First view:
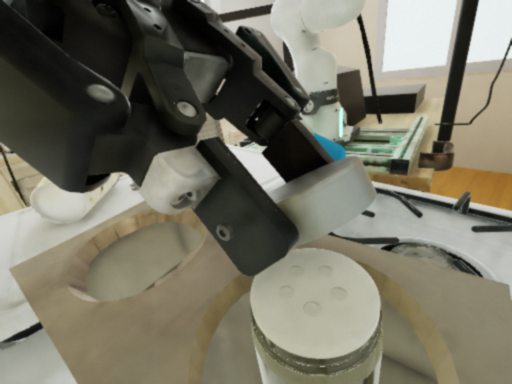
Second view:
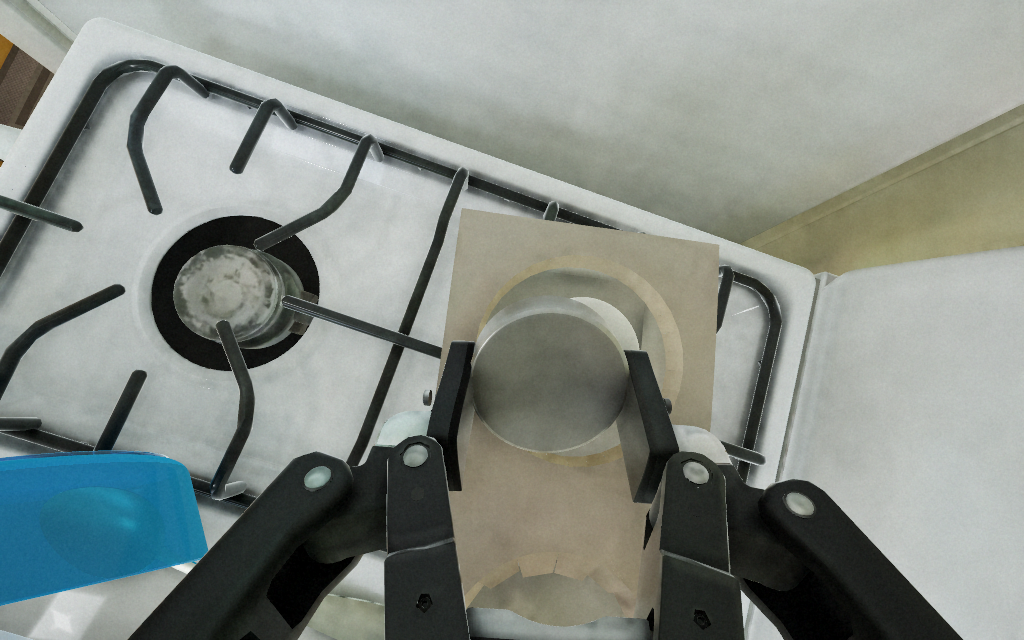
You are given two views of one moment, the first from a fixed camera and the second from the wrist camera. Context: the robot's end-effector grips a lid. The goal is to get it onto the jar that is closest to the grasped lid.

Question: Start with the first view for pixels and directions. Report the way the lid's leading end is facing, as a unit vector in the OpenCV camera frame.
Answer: [0.45, 0.89, 0.06]

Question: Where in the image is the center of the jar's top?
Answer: x=311, y=286

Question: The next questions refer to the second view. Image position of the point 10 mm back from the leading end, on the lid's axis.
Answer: x=548, y=380

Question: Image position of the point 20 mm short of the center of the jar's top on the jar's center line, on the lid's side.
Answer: x=604, y=349

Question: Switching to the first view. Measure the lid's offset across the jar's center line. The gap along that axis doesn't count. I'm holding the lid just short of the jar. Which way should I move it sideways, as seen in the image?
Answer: Left.

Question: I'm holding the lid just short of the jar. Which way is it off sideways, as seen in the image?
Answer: Right.

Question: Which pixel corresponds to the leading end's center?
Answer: x=312, y=217

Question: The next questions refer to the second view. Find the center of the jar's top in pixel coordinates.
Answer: x=585, y=353

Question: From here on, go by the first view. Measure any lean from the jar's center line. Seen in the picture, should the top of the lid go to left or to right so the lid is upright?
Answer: right

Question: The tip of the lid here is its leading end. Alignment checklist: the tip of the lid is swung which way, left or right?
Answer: right

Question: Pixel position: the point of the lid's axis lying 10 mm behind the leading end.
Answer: x=299, y=192

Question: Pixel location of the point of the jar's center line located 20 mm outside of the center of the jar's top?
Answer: x=307, y=234

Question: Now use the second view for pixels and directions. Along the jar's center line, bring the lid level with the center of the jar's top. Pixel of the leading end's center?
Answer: x=538, y=367

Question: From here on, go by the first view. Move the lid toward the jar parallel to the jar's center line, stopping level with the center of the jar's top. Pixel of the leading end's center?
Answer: x=313, y=250

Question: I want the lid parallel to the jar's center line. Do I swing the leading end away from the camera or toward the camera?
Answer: away

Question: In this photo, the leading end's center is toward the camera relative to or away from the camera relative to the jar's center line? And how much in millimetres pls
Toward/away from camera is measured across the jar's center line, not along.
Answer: away, 17.1 mm

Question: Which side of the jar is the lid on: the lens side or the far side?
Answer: the far side

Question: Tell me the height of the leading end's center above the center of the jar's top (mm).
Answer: 14.5 mm

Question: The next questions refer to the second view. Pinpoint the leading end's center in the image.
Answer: x=545, y=365

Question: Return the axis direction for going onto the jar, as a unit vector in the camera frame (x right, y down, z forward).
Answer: [-0.11, 0.14, 0.99]

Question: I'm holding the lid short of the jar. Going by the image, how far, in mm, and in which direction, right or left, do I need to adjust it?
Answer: 16.5 mm, right

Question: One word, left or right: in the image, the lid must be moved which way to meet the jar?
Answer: right

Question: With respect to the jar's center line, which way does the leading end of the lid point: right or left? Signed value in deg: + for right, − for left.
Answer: 6.3

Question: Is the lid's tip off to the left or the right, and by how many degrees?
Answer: The right, 6.3°

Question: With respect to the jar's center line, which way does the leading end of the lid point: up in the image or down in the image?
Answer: up

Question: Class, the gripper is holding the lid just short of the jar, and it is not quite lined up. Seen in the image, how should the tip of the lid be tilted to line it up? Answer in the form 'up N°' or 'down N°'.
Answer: down 26.9°
